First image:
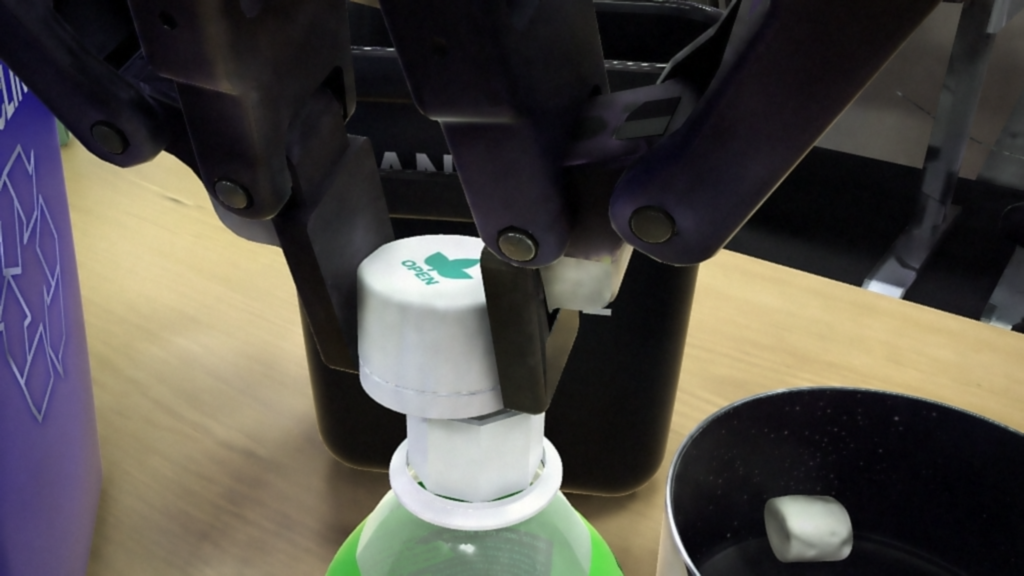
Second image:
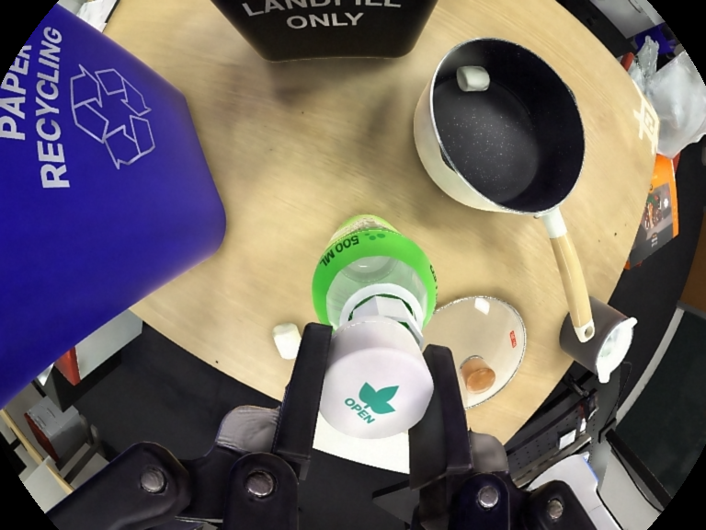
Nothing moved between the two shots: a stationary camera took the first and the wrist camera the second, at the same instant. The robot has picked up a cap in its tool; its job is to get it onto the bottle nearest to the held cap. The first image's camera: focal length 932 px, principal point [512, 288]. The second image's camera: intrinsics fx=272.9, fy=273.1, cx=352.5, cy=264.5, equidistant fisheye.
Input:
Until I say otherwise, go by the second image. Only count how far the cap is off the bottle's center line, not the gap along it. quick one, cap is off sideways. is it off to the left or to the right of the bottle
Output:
to the left
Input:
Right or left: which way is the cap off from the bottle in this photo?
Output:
It's off to the left.
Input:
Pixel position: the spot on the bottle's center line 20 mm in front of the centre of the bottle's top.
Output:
[394, 388]
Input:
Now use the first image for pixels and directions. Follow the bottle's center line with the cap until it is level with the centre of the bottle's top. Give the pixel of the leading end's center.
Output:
[445, 387]
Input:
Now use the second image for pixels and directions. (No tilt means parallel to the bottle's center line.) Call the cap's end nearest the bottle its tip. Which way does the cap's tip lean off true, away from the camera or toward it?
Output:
Away
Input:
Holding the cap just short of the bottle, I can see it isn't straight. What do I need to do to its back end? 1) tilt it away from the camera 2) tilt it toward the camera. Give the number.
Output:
1
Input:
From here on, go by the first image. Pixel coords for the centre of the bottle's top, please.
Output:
[476, 383]
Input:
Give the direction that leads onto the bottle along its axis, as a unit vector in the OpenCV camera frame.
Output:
[-0.02, 0.88, 0.47]
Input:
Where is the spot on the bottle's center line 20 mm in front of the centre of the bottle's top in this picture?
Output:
[476, 284]
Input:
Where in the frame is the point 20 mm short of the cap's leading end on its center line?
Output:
[447, 269]
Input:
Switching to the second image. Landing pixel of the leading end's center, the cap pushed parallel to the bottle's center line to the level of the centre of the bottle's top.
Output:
[370, 355]
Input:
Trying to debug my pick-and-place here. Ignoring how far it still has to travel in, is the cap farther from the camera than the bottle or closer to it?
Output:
Farther
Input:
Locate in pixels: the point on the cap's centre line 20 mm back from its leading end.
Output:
[375, 398]
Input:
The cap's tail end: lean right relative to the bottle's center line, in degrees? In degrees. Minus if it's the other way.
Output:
1
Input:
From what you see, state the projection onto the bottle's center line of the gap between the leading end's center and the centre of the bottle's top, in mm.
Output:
3 mm
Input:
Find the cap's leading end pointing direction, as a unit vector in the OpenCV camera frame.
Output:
[0.00, -0.17, 0.99]
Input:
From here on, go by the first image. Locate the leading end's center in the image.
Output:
[445, 374]
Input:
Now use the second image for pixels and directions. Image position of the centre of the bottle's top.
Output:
[386, 349]
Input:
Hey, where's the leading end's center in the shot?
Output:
[370, 359]
